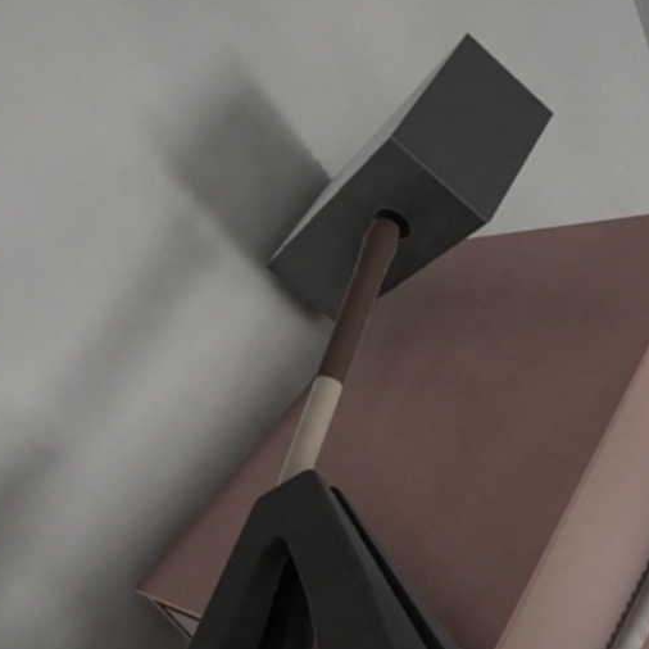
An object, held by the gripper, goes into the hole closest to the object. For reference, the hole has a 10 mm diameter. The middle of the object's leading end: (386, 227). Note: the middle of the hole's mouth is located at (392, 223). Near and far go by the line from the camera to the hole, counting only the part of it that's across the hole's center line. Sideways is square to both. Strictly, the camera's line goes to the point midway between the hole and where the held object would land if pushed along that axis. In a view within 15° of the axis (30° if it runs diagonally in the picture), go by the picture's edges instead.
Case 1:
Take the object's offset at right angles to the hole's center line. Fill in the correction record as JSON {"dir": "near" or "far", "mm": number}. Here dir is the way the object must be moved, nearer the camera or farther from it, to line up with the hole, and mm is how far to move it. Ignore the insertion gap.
{"dir": "far", "mm": 3.1}

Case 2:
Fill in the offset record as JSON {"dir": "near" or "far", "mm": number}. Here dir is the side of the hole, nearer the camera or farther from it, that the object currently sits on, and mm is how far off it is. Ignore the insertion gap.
{"dir": "near", "mm": 3.1}

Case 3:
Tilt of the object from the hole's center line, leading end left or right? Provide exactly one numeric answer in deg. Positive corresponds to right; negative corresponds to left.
-11

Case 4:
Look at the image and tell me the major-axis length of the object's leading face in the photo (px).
29 px

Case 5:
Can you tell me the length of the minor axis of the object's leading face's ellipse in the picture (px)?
18 px

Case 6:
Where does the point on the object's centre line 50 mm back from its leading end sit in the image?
(322, 401)

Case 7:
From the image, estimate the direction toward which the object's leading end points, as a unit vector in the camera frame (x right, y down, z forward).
[0.27, -0.80, 0.53]

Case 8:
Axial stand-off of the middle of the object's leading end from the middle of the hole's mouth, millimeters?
4.3 mm

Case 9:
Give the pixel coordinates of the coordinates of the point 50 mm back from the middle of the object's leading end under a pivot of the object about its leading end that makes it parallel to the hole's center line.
(279, 383)

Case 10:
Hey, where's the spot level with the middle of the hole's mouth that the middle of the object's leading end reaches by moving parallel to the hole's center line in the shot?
(394, 215)
